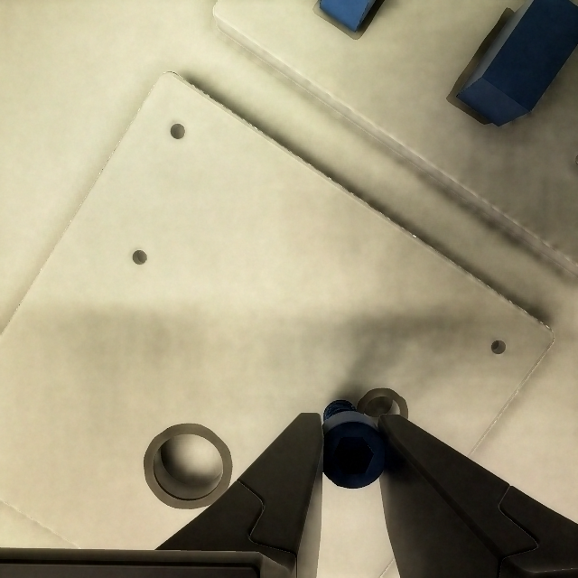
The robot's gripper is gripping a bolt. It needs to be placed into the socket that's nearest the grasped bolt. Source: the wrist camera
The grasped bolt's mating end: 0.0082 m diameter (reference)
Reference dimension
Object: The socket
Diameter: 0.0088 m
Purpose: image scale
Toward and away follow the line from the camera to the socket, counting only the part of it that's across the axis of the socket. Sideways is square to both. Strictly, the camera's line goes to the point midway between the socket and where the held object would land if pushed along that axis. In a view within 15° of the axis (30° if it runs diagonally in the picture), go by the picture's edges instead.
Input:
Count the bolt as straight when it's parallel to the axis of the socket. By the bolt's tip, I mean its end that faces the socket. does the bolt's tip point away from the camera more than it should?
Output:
yes

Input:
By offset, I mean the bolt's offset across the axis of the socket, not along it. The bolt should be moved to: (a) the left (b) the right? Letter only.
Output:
b

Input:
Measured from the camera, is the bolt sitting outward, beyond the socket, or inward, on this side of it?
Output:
Inward
